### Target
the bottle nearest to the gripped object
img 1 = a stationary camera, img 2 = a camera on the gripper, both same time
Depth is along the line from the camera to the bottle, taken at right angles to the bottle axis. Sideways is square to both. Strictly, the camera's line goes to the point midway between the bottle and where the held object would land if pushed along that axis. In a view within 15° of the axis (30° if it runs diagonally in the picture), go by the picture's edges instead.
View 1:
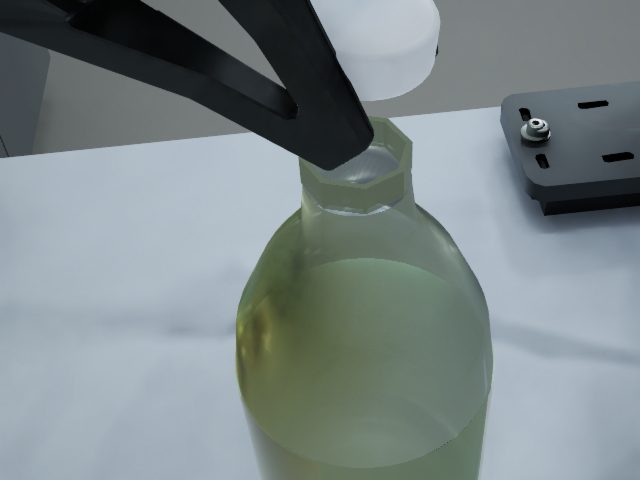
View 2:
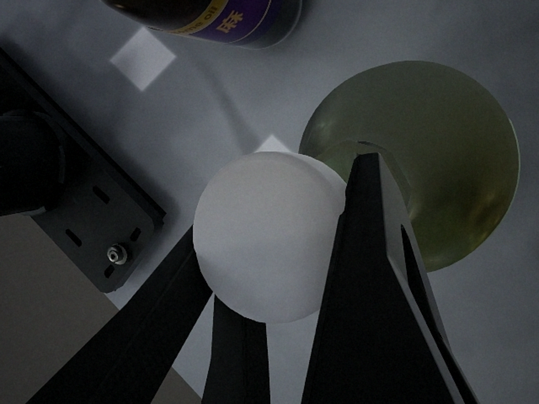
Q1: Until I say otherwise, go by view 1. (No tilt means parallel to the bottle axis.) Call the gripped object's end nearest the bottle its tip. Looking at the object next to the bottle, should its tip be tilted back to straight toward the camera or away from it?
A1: Its tip should be tilted back toward the camera.

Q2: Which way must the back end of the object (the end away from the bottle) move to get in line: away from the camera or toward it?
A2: Away from the camera
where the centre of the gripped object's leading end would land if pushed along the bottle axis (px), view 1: [363, 128]
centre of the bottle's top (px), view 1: [355, 149]

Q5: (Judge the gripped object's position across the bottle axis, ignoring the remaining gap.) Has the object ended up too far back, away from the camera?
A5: Yes

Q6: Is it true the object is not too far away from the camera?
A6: No
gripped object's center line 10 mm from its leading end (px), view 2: [267, 237]
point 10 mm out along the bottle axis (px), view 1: [354, 115]
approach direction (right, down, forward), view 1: [0.06, 0.68, 0.73]
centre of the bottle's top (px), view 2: [347, 199]
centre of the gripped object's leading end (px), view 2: [288, 232]
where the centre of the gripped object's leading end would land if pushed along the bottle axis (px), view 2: [319, 214]
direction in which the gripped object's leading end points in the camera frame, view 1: [-0.03, 0.65, 0.76]
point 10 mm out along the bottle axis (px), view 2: [335, 206]
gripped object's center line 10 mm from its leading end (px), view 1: [364, 17]

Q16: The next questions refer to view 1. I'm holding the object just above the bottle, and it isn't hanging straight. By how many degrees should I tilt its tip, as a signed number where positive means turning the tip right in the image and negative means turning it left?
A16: 5°

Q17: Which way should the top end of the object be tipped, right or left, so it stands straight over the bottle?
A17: It should be tipped left.
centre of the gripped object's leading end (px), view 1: [361, 55]

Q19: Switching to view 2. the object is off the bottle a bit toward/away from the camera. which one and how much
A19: away, 7.6 mm
